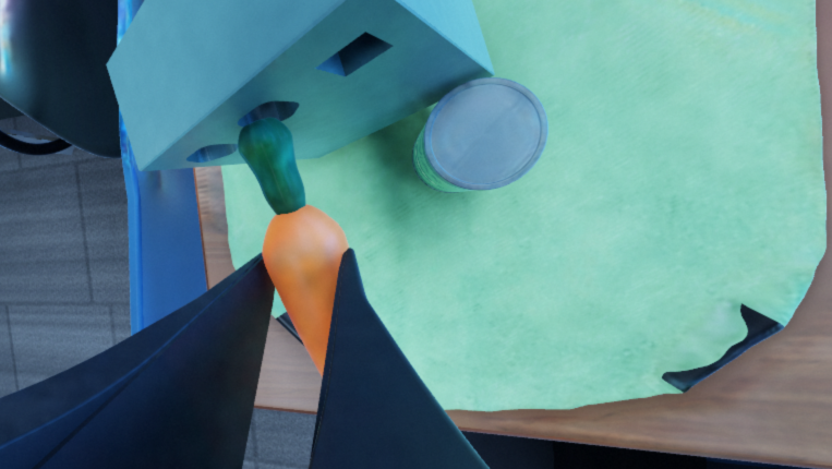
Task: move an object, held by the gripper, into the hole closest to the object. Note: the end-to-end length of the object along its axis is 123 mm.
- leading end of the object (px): (256, 121)
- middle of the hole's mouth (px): (268, 115)
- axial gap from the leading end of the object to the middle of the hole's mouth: 0.002 m
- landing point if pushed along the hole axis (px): (255, 116)
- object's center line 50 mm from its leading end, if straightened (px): (303, 273)
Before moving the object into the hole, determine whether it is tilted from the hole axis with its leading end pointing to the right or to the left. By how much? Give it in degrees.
left, 3°
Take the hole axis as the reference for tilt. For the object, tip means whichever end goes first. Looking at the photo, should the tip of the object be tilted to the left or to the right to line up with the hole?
To the right.
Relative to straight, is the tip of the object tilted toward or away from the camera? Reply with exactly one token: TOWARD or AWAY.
TOWARD
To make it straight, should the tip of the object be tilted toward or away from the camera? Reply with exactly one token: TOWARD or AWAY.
AWAY
